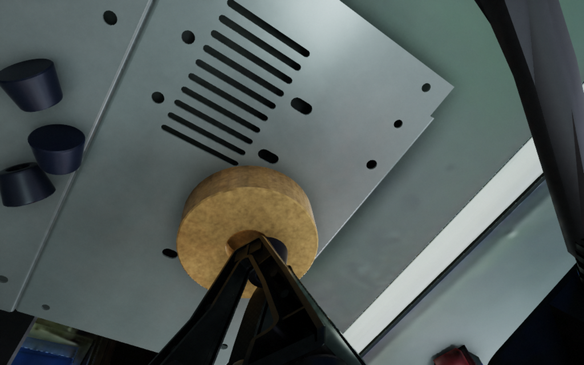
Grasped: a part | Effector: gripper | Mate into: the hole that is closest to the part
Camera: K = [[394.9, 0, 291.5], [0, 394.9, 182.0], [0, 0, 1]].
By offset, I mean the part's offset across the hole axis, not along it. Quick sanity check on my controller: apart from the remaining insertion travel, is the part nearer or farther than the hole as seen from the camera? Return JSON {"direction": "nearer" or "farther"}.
{"direction": "nearer"}

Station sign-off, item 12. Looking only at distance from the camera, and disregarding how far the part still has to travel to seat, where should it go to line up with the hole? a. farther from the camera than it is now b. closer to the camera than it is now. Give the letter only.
a

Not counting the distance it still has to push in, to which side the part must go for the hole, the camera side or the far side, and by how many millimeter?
To the far side, 2.7 mm.

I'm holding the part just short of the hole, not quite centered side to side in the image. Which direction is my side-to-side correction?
Leftward.

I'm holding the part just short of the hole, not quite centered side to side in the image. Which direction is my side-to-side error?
Rightward.
